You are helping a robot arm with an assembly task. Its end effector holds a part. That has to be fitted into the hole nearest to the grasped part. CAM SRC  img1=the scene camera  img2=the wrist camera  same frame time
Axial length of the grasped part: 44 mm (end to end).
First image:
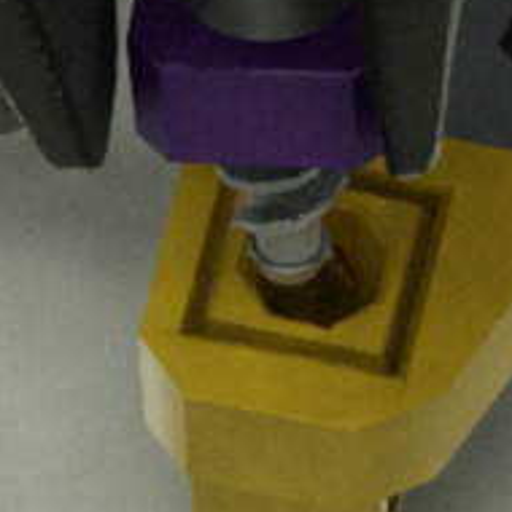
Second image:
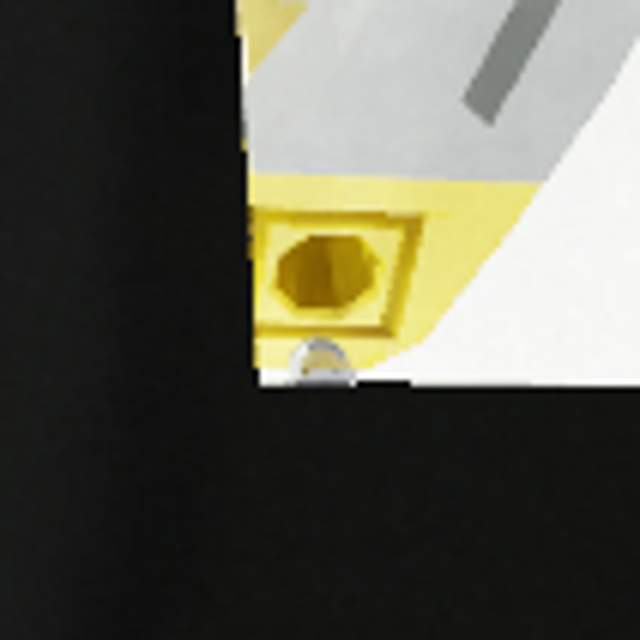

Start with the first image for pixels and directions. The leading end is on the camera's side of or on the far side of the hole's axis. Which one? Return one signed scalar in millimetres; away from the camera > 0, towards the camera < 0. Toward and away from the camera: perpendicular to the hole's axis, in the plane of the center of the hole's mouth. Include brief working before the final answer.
The first image: leading end at (290, 264), hole at (316, 259)
The second image: leading end at (317, 352), hole at (326, 277)
Let g be the gap along the axis, d the offset away from the first image's camera, and s the offset to the right in the first image
s ≈ -2.2 mm
In the first image it looks -0.4 mm out along the axis: 0.51 g + 0.86 d + 0.01 s = -0.4
In the second image it looks 8.4 mm out along the axis: 0.68 g - 0.73 d + 0.04 s = 8.4
Solving: g = 7.3 mm, d = -4.8 mm
So: -4.8
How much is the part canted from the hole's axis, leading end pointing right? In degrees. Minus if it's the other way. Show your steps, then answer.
Leading end at (290, 264)
30 mm back along its center line: (273, 14)
If it were straight, that would be at (291, 72)
The difference has a component of 19.1 px left
At about 12.68 px/mm, that's 19.1 / 12.68 = 1.5 mm
Its tail end leans asin(1.5 / 30) = 3° that way, so its leading end points right
So: +3
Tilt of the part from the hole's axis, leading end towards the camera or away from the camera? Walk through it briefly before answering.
If it were straight, the part would be seen about 30° from end-on
It's seen about 42° from end-on
Its tail end leans 42 - 30 = 12° away from the camera, so its leading end points towards the camera
So: Towards
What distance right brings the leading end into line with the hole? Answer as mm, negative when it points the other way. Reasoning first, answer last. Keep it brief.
Leading end at (290, 264), hole at (316, 259)
Gap along the axis ≈ 7.3 mm
Pushed straight in, it lands at (290, 306)
Its miss has a component of 25.2 px left
Scale that way ≈ 11.4 px/mm
Offset = 25.2 / 11.4 = 2.2 mm
So: +2.2
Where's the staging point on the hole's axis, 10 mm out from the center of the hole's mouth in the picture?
(317, 201)
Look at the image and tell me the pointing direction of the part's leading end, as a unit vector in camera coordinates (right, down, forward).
[0.07, 0.64, 0.77]
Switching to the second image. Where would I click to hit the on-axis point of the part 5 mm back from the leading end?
(319, 377)
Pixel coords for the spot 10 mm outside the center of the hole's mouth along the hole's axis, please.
(336, 337)
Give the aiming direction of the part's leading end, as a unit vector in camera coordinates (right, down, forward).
[-0.02, -0.45, 0.89]
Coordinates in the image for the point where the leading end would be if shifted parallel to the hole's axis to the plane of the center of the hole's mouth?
(311, 309)
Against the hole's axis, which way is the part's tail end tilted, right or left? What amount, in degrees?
Left, 2 degrees
